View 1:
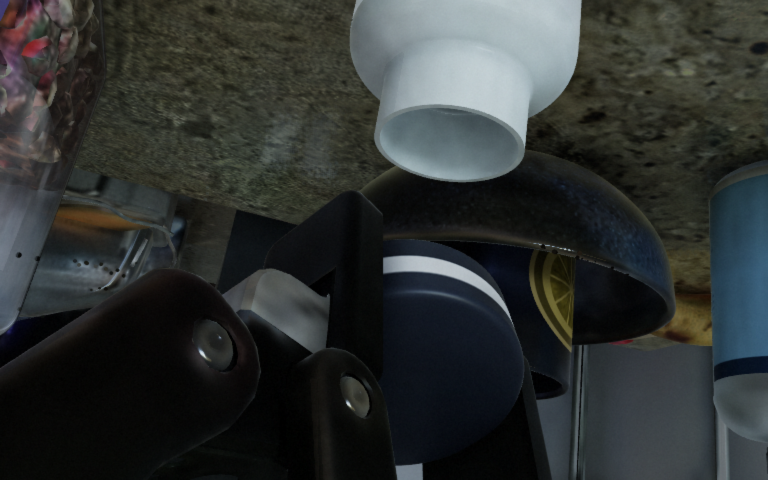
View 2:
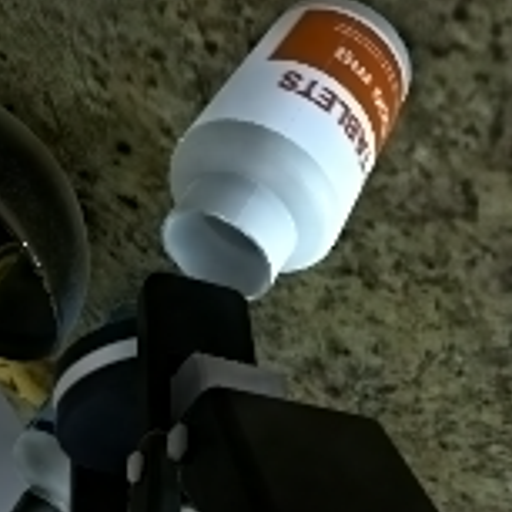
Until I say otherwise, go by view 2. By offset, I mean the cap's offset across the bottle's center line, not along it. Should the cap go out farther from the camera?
Yes

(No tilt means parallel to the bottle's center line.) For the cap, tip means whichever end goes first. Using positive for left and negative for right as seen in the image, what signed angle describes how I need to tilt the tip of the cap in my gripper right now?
-34°

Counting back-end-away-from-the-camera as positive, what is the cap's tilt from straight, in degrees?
-19 degrees

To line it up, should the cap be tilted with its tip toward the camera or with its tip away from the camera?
Tilt it 19° with its tip toward the camera.

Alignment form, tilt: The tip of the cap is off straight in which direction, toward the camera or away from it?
The tip is off straight by 19° away from the camera.
